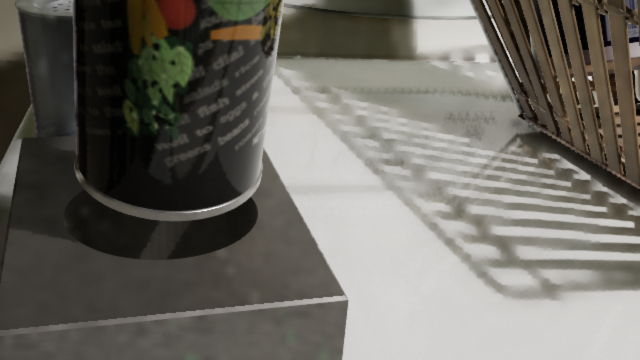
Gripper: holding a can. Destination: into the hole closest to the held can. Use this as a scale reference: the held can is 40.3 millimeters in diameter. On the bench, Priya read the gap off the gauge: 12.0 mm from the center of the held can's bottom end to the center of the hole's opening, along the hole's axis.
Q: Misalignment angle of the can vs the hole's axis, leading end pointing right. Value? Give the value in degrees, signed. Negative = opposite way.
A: -3
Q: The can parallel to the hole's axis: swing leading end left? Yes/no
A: no
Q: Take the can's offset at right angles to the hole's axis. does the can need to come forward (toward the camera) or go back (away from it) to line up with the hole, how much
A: back, 1.9 mm
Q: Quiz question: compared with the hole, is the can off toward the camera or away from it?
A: Toward it
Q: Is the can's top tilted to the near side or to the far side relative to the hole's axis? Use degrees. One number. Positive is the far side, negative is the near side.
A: -10
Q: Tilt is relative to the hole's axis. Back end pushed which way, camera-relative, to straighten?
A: Away from the camera.
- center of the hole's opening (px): [163, 210]
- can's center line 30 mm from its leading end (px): [177, 40]
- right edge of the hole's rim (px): [257, 208]
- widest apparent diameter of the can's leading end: 187 px
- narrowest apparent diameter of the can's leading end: 103 px
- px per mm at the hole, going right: 4.5
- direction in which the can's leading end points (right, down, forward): [-0.16, 0.82, 0.55]
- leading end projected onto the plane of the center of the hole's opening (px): [170, 214]
